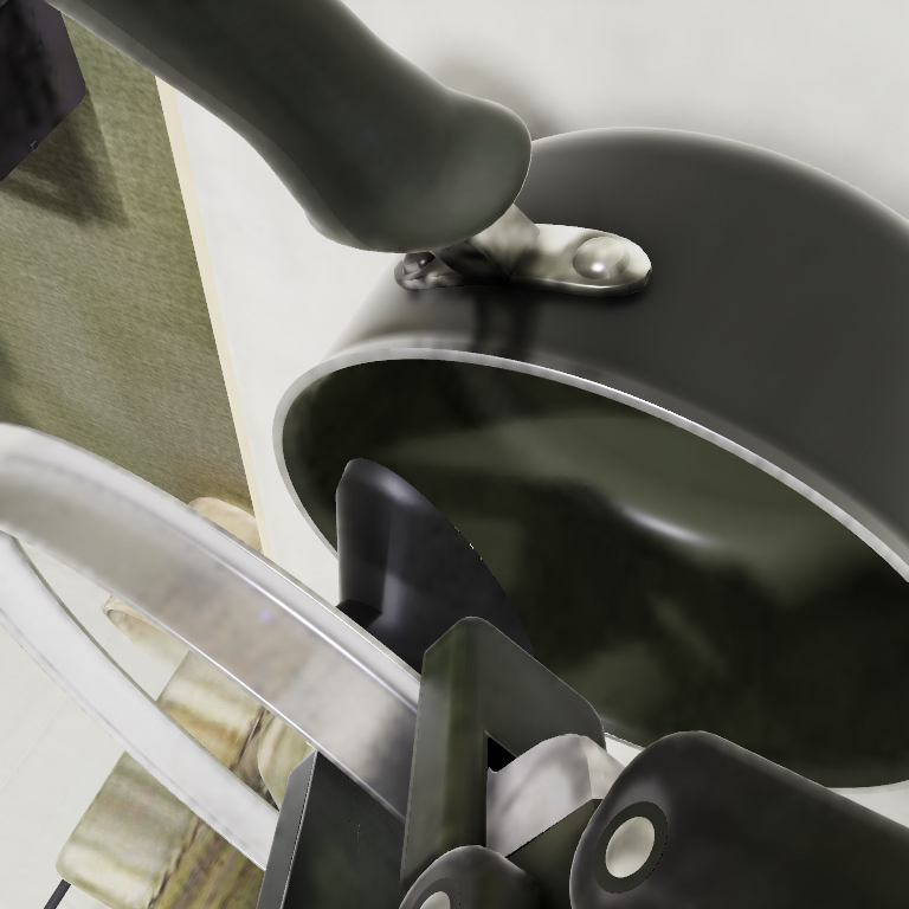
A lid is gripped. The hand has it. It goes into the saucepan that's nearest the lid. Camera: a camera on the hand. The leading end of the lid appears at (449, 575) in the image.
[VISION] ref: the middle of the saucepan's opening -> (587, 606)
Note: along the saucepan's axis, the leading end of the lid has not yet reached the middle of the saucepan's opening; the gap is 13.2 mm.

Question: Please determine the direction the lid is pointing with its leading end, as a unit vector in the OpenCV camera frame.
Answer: [0.57, -0.67, 0.47]
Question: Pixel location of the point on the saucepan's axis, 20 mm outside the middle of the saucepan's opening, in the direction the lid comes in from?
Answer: (546, 691)
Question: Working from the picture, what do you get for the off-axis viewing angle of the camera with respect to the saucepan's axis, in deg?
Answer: 67
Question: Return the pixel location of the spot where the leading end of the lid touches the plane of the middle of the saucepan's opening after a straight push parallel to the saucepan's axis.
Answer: (480, 519)
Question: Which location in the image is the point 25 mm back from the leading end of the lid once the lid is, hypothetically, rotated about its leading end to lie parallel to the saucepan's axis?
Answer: (386, 690)
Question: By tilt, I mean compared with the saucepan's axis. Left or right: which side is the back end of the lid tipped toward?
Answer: Left
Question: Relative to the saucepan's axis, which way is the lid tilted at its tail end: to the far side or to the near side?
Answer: near side
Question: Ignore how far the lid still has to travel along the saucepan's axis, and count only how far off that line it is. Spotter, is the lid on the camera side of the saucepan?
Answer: Yes
